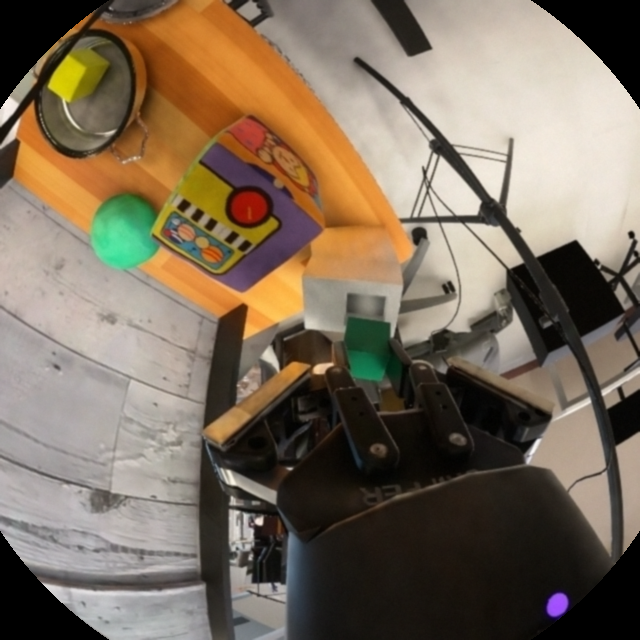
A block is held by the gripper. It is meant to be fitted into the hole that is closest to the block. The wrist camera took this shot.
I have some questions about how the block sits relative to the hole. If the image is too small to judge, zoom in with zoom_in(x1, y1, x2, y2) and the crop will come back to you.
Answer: zoom_in(320, 260, 440, 380)
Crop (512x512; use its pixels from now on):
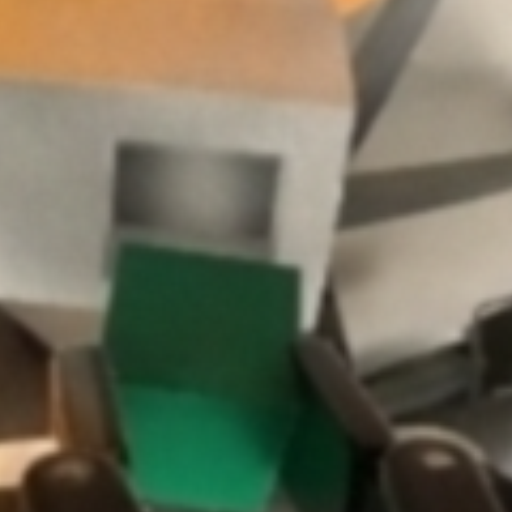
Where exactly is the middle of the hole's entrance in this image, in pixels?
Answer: [192, 221]
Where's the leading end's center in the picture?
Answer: [199, 313]
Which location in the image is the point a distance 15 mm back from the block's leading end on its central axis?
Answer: [192, 382]
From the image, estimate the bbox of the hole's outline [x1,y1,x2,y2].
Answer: [100, 138, 293, 297]
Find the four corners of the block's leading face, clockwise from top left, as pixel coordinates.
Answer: [119, 238], [303, 265], [269, 380], [104, 355]
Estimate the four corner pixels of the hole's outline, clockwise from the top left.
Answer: [106, 138], [293, 155], [270, 297], [100, 280]
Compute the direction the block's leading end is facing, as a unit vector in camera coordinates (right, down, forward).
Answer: [0.19, -0.69, 0.69]
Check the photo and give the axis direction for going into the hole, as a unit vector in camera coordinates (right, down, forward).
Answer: [0.18, -0.61, 0.77]
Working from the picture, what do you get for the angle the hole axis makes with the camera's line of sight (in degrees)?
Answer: 36
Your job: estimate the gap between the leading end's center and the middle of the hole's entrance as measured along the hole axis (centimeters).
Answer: 1.39
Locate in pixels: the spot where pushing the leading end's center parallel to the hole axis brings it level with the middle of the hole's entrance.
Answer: [202, 262]
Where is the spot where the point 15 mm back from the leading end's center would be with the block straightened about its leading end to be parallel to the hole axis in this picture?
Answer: [194, 375]
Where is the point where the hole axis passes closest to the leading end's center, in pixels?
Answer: [188, 271]
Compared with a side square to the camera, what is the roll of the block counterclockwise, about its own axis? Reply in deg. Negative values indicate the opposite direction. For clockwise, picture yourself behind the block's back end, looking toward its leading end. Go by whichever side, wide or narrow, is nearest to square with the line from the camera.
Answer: -4
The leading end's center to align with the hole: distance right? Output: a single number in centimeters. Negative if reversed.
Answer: -0.23
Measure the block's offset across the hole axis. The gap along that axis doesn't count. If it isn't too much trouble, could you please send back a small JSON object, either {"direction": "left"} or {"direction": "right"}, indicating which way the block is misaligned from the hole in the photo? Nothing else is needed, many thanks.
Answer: {"direction": "right"}
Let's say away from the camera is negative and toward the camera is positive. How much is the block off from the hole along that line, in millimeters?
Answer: -8.8 mm
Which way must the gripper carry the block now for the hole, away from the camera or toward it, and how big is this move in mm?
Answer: Toward the camera, 8.8 mm.
